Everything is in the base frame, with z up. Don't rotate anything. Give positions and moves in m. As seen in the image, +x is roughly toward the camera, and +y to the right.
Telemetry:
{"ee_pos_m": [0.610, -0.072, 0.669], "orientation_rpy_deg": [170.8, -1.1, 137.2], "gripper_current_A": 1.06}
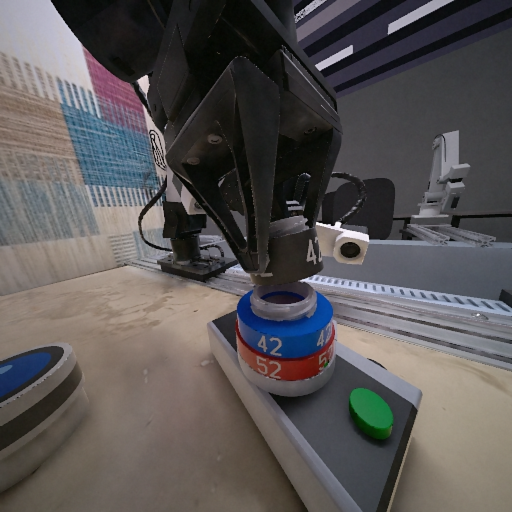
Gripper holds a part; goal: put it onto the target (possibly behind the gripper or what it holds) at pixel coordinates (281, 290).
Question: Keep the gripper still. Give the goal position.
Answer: [0.610, -0.072, 0.669]
